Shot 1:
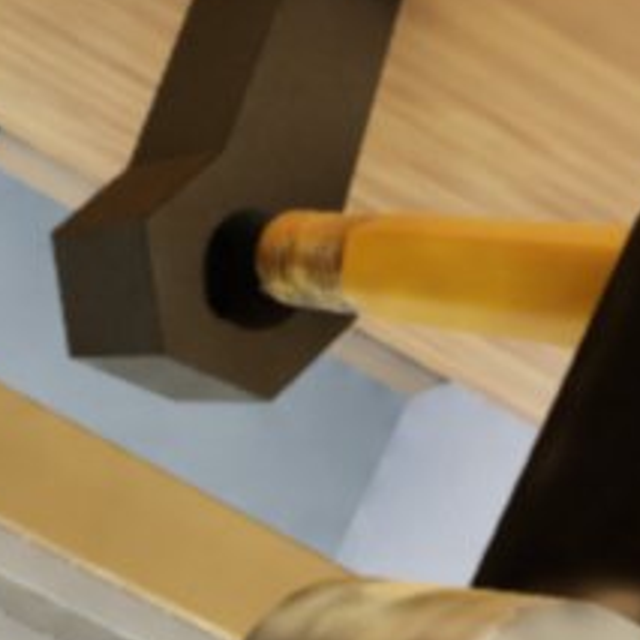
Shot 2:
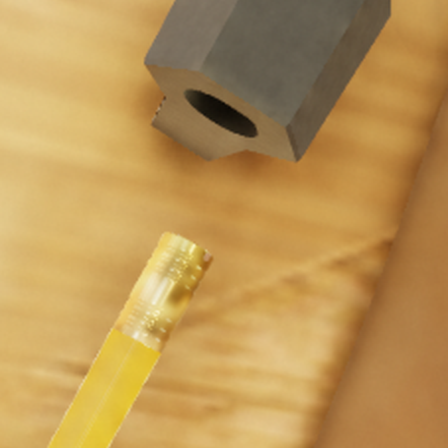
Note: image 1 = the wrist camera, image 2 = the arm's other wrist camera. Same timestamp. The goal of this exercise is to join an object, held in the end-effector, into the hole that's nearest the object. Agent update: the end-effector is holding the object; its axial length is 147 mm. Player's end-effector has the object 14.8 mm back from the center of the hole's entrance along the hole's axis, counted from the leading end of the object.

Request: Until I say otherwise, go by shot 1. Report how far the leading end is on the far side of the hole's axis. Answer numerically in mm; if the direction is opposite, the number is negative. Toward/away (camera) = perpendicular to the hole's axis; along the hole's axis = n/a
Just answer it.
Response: -5

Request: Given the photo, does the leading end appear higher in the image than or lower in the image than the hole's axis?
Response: higher

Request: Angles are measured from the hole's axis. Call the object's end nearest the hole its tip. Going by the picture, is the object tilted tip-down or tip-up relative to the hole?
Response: tip-up

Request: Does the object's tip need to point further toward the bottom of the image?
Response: Yes

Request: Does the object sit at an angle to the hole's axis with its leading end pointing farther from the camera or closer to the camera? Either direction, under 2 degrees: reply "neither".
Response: farther

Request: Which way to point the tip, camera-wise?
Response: Toward the camera.

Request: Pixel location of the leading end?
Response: x=295, y=259

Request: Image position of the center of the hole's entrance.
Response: x=254, y=271

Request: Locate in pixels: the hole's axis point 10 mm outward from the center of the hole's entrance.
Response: x=317, y=265

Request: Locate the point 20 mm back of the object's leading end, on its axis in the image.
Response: x=432, y=272

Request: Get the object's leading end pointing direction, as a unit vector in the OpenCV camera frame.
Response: [-0.51, -0.07, 0.86]

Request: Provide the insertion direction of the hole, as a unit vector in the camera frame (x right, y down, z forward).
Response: [-0.56, 0.03, 0.83]

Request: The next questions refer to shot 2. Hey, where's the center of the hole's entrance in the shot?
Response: x=221, y=114

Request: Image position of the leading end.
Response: x=189, y=246

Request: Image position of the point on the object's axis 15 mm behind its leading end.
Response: x=131, y=352

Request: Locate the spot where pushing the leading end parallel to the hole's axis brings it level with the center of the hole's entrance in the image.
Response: x=257, y=133

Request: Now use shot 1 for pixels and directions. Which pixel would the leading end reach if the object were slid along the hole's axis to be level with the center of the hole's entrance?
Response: x=203, y=268
